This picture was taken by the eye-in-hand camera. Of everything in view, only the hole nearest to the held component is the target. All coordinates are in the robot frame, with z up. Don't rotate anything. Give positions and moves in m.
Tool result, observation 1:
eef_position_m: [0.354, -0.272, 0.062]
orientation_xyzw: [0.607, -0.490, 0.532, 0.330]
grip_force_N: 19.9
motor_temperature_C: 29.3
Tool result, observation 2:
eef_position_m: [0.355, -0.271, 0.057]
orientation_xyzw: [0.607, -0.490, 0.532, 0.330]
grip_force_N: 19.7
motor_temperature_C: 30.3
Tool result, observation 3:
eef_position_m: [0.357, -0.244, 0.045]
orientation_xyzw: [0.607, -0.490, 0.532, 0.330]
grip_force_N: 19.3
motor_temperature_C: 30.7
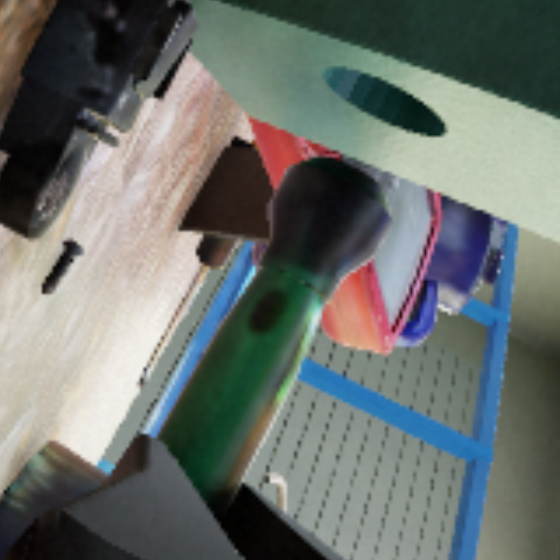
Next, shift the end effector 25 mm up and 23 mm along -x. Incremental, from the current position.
[-0.023, 0.000, 0.025]

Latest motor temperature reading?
30.7 C

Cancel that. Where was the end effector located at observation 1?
[0.354, -0.272, 0.062]
